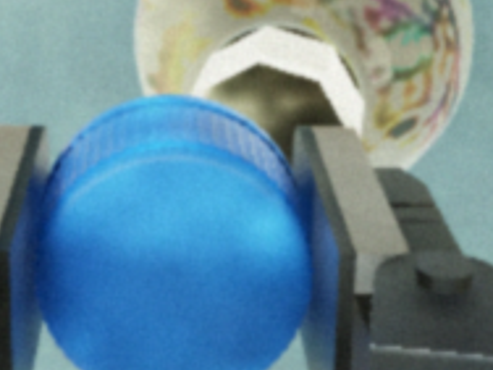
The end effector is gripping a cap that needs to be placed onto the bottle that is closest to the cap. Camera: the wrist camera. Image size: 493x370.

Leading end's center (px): (170, 218)
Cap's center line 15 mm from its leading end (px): (173, 269)
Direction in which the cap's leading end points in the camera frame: [0.00, -0.20, 0.98]
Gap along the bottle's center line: 28.8 mm
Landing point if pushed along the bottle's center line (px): (206, 139)
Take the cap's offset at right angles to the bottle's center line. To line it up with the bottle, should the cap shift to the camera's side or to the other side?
the camera's side
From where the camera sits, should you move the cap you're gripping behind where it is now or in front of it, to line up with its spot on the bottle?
In front
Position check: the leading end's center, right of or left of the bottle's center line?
Left
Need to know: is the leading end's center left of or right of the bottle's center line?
Left
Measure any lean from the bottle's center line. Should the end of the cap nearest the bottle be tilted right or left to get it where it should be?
right
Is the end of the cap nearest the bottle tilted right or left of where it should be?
left
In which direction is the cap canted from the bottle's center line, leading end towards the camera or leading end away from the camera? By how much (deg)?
Away, 5.3°
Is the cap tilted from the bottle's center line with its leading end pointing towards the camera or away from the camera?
Away
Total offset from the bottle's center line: 8.5 mm
